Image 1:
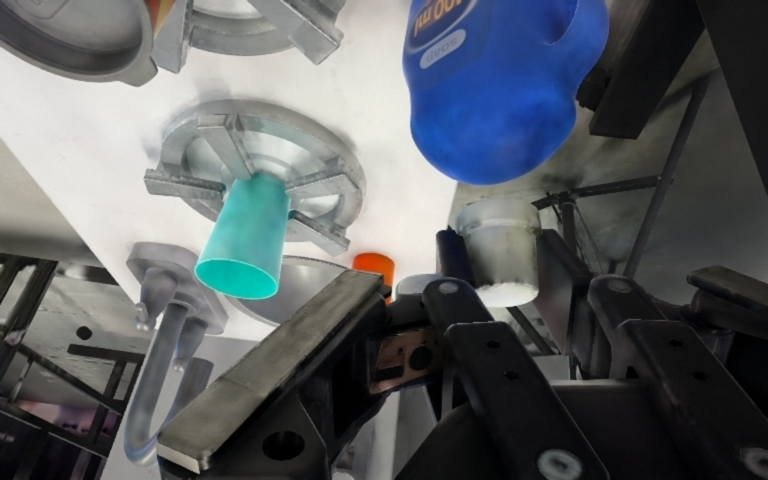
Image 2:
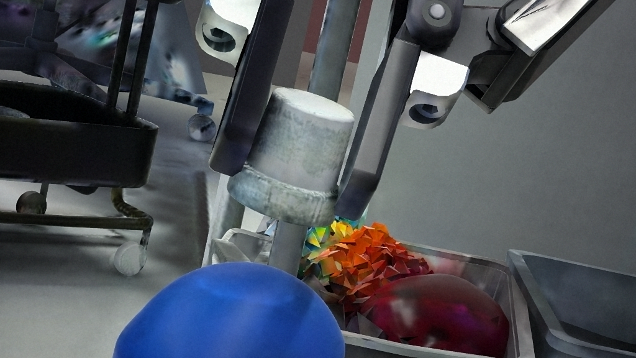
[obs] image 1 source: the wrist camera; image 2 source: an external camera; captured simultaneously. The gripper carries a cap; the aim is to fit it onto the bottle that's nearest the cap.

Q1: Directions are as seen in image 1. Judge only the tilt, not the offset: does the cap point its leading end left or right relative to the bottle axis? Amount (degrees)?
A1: Left, 4.8°

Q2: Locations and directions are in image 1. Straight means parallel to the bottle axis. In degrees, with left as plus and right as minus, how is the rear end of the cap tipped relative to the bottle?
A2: -4.8°

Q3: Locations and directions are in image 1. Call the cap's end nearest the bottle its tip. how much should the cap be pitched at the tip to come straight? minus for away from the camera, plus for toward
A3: -6.5°

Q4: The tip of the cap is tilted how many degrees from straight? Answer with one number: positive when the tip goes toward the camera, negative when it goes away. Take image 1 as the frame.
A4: +6.5°

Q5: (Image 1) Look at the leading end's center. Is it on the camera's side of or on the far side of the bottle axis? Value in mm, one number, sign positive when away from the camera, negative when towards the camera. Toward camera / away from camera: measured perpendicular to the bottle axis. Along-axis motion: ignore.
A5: +5

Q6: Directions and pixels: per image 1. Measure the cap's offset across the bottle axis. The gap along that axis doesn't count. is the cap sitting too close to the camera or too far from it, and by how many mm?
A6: too far from the camera, 5 mm
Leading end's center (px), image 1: [496, 219]
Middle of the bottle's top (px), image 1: [496, 168]
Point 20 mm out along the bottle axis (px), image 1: [496, 221]
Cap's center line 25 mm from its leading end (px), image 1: [503, 296]
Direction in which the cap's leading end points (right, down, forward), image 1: [0.01, -0.89, 0.45]
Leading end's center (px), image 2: [279, 205]
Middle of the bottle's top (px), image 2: [261, 267]
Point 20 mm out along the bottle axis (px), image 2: [280, 183]
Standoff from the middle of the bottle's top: 16 mm
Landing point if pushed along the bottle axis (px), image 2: [264, 272]
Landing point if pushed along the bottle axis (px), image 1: [496, 178]
